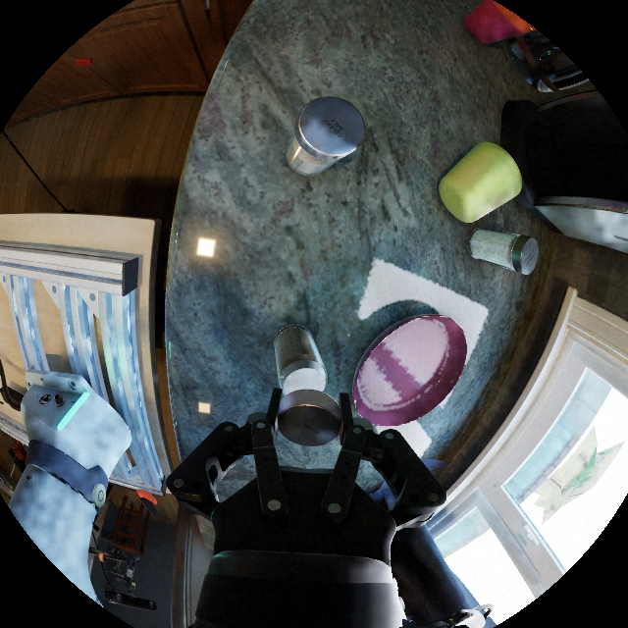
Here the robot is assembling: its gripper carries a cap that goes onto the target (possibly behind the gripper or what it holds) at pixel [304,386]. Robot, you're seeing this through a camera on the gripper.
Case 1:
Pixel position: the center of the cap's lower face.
[309, 412]
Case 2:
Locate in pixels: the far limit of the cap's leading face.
[314, 432]
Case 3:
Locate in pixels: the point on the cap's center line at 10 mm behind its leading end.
[308, 422]
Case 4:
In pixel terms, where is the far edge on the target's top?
[309, 402]
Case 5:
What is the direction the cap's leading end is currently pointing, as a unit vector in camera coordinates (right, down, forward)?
[0.07, -0.36, 0.93]
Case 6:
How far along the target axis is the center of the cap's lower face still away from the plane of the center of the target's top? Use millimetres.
38 mm
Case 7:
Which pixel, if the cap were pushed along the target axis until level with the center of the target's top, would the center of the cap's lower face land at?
[301, 381]
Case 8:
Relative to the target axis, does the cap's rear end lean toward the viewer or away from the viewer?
Toward
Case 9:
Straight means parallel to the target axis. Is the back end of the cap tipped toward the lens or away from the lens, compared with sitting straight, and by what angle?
Toward the lens, 4°
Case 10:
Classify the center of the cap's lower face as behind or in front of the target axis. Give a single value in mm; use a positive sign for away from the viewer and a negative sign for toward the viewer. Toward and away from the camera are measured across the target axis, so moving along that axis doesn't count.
-6
